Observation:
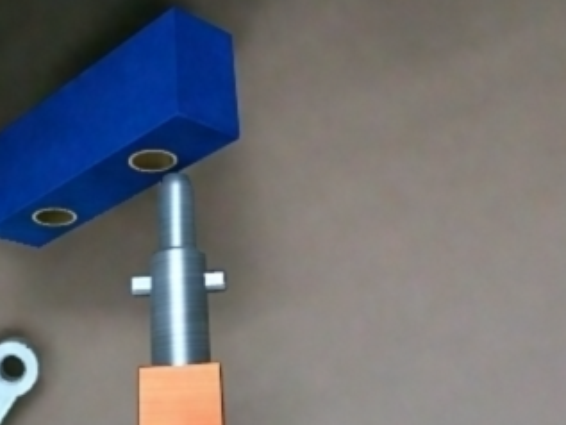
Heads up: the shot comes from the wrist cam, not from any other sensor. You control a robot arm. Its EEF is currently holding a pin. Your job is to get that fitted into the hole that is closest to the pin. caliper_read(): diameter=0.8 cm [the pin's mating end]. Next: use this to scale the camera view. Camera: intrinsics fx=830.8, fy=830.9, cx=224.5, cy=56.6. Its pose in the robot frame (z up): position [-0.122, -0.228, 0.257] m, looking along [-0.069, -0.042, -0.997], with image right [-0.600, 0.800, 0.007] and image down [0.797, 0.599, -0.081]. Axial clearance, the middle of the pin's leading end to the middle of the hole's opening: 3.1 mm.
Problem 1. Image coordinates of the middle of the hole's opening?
(152, 161)
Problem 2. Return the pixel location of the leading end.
(175, 176)
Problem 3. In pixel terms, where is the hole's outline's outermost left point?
(131, 161)
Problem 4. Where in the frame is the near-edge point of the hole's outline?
(152, 151)
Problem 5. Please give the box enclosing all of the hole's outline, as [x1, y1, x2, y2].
[131, 151, 173, 170]
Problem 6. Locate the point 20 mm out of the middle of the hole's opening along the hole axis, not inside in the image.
(154, 246)
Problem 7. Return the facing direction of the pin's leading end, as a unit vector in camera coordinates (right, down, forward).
[-0.06, -0.87, 0.49]
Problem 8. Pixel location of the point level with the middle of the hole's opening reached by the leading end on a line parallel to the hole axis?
(175, 163)
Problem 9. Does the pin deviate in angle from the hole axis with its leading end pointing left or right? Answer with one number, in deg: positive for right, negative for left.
0
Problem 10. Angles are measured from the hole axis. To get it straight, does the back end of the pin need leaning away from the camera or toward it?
Toward the camera
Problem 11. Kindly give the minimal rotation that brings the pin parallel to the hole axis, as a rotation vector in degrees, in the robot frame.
[3, -3, 0]
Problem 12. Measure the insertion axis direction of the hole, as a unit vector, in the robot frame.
[-0.66, -0.57, -0.48]
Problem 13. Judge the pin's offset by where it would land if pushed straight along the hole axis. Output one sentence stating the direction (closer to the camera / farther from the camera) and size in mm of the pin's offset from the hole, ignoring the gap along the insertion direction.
The pin is 1.8 mm farther from the camera.
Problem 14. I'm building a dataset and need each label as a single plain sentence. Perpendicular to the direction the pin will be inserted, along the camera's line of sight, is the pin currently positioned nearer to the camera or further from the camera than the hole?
It is positioned further from the camera.
